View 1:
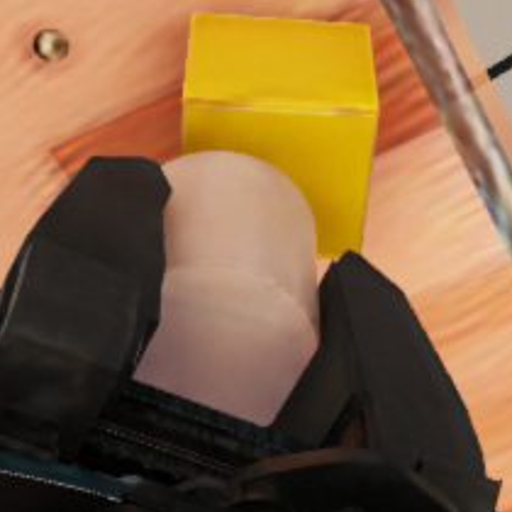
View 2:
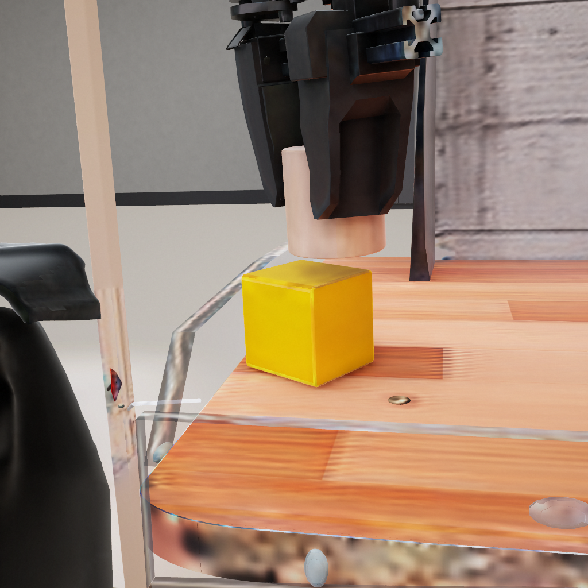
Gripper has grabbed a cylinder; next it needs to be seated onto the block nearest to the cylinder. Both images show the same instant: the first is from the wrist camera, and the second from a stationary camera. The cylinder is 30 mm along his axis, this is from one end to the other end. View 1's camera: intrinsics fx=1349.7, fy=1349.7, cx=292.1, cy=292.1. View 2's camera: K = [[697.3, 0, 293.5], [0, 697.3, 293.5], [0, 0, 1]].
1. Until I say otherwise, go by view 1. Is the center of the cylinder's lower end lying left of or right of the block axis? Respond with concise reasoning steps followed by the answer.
Leading end at [219, 234], block at [275, 184]
Gap along the axis ≈ 7.0 mm
Pushed straight on, it lands at [220, 209]
Its miss has a component of 53.1 px left
Scale that way ≈ 6.53 px/mm
Offset = 53.1 / 6.53 = 8.1 mm
=> left

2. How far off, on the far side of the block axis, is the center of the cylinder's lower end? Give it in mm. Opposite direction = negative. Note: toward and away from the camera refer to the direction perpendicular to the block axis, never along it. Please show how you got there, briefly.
View 1: leading end at [219, 234], block at [275, 184]
View 2: leading end at [336, 248], block at [306, 271]
Let g be the gap along the axis, d the offset away from view 1's camera, and s the offset to the right in view 1
s ≈ -8.1 mm
In view 1 it looks 7.6 mm out along the axis: 0.52 g + 0.85 d + 0.03 s = 7.6
In view 2 it looks 6.5 mm out along the axis: 0.98 g + 0.16 d + 0.15 s = 6.5
Solving: g = 7.1 mm, d = 4.9 mm
=> +4.9

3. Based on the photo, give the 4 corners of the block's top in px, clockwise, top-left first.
[180, 97], [381, 109], [361, 264], [176, 253]

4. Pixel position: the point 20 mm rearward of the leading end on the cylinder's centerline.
[213, 311]

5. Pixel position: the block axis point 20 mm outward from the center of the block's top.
[274, 259]

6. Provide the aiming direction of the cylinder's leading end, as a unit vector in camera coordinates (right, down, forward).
[-0.01, -0.57, 0.82]

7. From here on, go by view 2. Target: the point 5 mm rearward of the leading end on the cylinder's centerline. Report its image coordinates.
[336, 232]

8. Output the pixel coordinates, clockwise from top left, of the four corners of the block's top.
[239, 274], [302, 258], [373, 268], [311, 287]

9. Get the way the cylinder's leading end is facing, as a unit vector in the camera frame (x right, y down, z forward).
[0.06, 0.96, 0.27]

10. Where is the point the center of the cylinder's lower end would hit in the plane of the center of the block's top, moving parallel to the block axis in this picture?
[337, 271]

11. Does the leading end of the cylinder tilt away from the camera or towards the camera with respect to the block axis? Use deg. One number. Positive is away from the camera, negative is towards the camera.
+1
